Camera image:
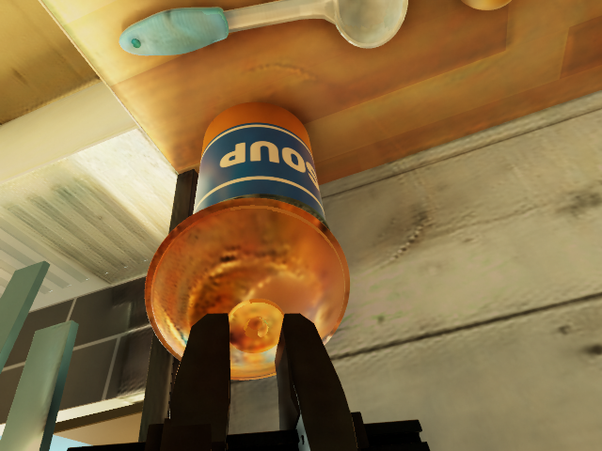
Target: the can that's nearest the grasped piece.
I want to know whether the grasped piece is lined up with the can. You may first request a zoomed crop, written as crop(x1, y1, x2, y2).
crop(100, 80, 440, 420)
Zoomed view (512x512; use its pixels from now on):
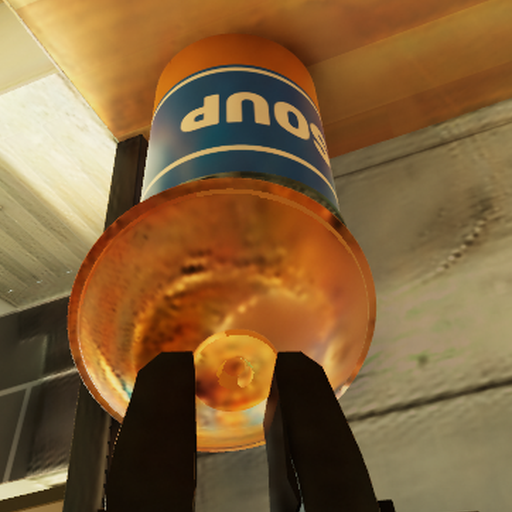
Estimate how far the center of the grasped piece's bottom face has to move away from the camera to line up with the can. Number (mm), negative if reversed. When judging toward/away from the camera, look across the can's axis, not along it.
0.8
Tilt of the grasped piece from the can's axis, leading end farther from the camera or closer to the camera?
farther
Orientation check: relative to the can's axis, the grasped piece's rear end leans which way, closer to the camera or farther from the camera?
closer
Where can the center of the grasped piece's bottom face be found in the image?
(229, 324)
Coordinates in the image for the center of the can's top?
(242, 256)
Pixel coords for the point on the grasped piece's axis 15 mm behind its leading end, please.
(233, 354)
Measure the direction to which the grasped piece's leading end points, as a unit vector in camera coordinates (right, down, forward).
[-0.18, -0.31, 0.93]
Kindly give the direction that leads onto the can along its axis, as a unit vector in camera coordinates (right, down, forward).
[-0.10, -0.73, 0.68]
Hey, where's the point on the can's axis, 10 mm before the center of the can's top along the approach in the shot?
(243, 282)
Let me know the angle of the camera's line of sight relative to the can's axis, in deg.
50
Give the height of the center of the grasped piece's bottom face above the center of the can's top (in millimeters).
24.9
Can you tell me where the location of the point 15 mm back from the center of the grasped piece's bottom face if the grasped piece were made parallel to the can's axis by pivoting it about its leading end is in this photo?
(230, 374)
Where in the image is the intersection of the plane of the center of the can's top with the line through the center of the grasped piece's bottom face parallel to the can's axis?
(228, 255)
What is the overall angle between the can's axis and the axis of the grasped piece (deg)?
28
